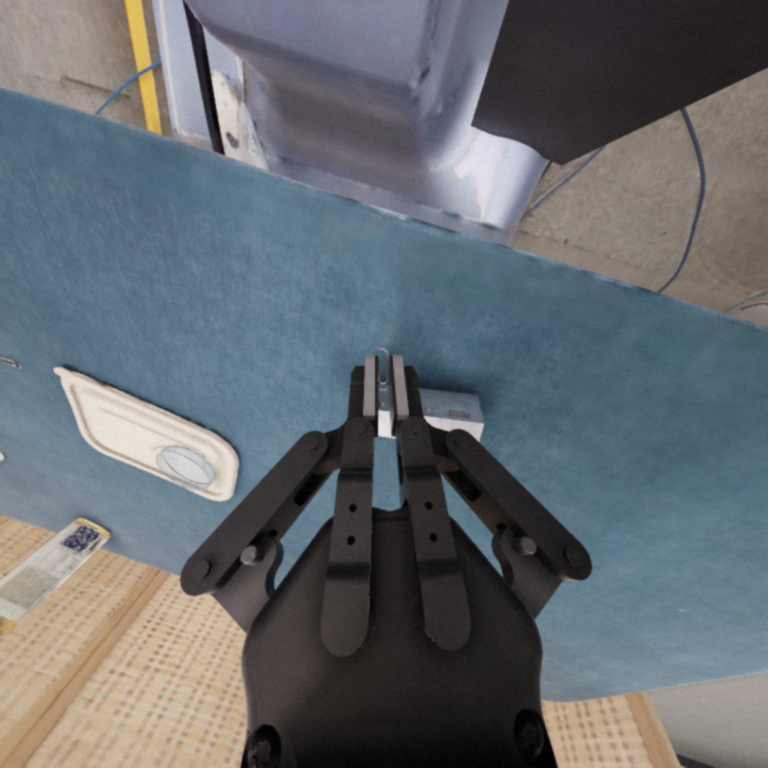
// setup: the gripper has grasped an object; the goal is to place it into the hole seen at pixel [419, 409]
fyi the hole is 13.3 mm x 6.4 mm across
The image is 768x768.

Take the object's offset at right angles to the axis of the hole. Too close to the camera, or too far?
Too close.

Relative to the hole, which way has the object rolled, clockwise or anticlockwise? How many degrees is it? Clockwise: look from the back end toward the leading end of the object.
Hard to tell from this view: probably between 19° clockwise and 12° anticlockwise. I'd look again from closer, or from another side.

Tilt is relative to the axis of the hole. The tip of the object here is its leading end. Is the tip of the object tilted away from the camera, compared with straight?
Yes

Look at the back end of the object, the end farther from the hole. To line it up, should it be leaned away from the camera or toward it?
Away

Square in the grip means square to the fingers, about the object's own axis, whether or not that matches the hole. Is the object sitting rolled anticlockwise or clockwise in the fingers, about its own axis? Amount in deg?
Can't tell exactly from this view: probably between 21° clockwise and 9° anticlockwise. A closer look or another angle would help.

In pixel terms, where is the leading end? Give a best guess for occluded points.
(382, 390)

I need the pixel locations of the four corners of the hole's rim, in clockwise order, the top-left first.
(409, 404), (429, 407), (429, 413), (408, 410)

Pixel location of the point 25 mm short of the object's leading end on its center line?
(383, 353)

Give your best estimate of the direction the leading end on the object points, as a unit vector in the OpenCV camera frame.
[-0.01, 0.81, 0.59]

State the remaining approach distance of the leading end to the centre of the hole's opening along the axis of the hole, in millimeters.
14.4 mm

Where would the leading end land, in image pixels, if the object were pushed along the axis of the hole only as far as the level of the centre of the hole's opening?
(382, 409)

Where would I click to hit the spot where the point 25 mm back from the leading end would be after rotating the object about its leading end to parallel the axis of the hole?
(383, 352)
